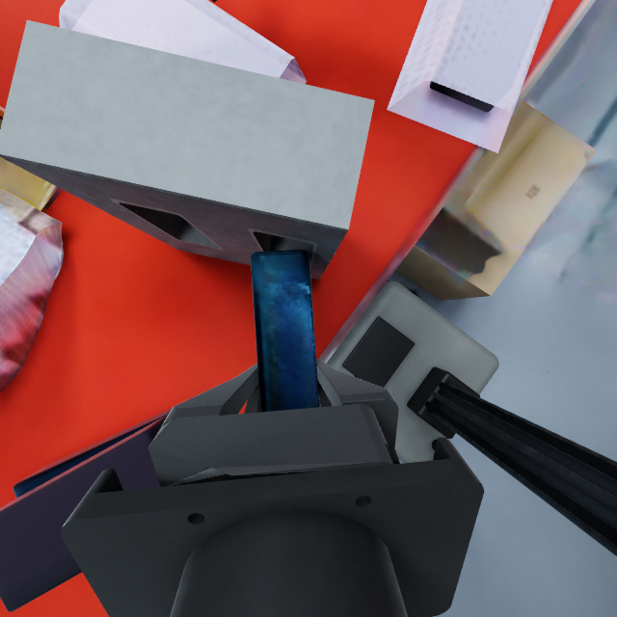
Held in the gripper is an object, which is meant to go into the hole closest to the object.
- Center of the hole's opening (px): (286, 252)
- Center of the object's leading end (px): (282, 261)
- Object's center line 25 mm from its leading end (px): (284, 296)
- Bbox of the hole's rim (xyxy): [251, 230, 314, 267]
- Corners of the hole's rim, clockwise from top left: (251, 230), (314, 243), (309, 267), (267, 258)
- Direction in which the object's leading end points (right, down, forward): [-0.07, -1.00, 0.00]
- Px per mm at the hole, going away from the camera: 0.3
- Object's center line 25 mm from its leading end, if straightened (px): (274, 296)
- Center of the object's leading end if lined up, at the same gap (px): (284, 261)
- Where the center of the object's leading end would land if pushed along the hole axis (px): (283, 253)

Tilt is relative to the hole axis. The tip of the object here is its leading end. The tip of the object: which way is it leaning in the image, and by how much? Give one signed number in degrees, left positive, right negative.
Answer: 15.5°

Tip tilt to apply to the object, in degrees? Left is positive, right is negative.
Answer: -15.5°

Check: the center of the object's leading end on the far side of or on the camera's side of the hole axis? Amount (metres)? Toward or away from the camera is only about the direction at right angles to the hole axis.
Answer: Can't tell exactly from this view: probably between 0.0070 m to the camera's side and 0.0070 m to the far side. A closer look or another angle would help.

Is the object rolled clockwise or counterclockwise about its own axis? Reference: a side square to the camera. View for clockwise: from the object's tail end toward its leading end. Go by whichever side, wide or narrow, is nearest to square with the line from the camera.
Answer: Counterclockwise
